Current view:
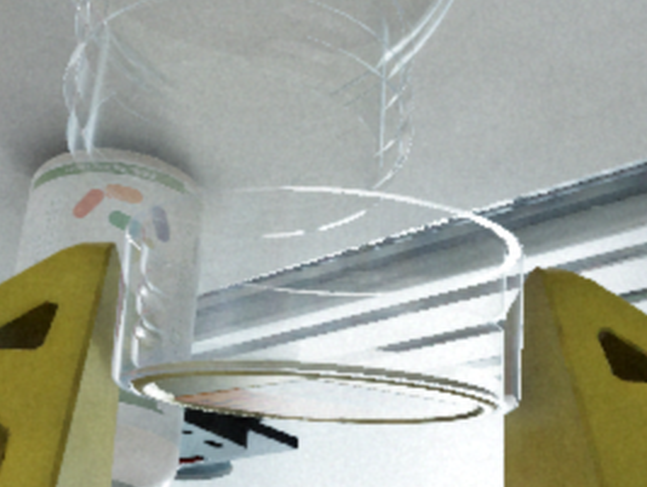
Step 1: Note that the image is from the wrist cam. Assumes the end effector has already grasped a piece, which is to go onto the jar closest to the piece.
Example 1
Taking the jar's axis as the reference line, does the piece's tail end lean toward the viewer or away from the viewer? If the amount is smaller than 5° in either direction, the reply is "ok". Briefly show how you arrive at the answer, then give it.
Leading end at [322, 249]
10 mm back along its center line: [316, 349]
If it were straight, that would be at [316, 344]
The difference has a component of 7.3 px away from the viewer
At about 3.8 px/mm, that's 7.3 / 3.8 = 1.9 mm
Its tail end leans asin(1.9 / 10) = 11° that way, so its leading end points toward the viewer
Final answer: Away

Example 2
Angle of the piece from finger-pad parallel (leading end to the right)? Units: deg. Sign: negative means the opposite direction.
1

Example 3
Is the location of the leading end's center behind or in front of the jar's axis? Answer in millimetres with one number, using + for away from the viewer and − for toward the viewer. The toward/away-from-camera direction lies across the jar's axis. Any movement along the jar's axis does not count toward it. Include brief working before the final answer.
Leading end at [322, 249], jar at [233, 162]
Gap along the axis ≈ 7.9 mm
Pushed straight on, it lands at [326, 180]
Its miss has a component of 10.9 px away from the viewer
Scale that way ≈ 5.07 px/mm
Offset = 10.9 / 5.07 = 2.1 mm
Final answer: 2.1

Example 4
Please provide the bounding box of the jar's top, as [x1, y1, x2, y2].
[66, 60, 400, 238]

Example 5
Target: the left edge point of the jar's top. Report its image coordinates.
[66, 148]

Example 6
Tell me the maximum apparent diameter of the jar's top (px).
336 px

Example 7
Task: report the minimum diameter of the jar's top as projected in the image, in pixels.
175 px

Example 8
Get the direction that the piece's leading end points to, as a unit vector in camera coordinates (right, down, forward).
[0.07, -0.97, 0.22]

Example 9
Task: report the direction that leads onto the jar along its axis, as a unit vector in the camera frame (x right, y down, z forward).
[0.07, -0.91, 0.40]

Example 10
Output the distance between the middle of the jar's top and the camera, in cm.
10.6 cm

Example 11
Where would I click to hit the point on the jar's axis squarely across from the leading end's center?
[226, 232]
